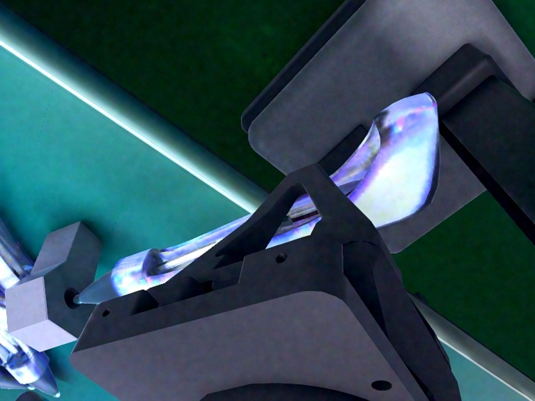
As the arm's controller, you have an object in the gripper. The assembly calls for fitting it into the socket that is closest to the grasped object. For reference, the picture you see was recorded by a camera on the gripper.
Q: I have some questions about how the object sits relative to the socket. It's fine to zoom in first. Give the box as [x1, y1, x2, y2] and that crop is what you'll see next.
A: [30, 250, 130, 350]
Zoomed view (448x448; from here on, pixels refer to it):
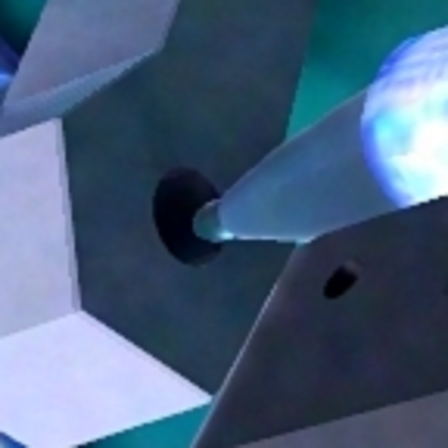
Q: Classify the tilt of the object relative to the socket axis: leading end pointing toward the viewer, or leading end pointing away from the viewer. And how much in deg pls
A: away, 8°
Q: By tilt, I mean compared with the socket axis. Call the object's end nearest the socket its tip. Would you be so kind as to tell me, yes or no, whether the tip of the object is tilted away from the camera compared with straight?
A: Yes
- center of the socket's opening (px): (190, 216)
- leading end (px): (202, 226)
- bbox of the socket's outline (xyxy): [152, 167, 226, 266]
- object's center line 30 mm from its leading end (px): (407, 146)
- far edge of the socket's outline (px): (223, 204)
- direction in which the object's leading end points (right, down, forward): [-0.87, 0.36, 0.33]
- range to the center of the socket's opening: 23.5 cm
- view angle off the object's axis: 44°
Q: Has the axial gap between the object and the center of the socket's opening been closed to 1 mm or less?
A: yes
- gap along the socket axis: 1.0 mm
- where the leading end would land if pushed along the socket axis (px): (195, 229)
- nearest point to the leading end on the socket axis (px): (197, 213)
